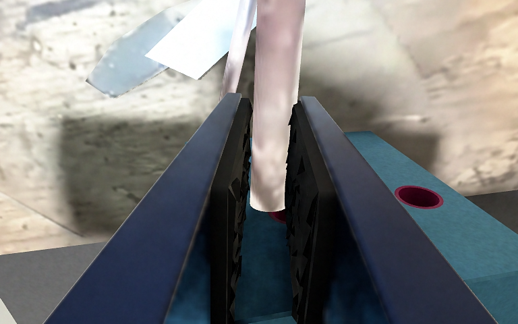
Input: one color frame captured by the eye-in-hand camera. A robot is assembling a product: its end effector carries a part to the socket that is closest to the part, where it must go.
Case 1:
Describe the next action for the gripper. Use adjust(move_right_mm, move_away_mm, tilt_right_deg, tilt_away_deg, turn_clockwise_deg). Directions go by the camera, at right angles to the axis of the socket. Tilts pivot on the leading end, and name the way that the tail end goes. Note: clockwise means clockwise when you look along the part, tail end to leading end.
adjust(6.4, 0.9, 0, -4, 0)
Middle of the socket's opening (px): (293, 210)
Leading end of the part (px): (269, 203)
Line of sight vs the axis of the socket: 57°
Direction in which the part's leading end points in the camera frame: [-0.04, 0.93, 0.37]
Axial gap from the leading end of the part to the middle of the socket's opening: 2 mm
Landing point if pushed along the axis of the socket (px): (269, 210)
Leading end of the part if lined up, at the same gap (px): (293, 203)
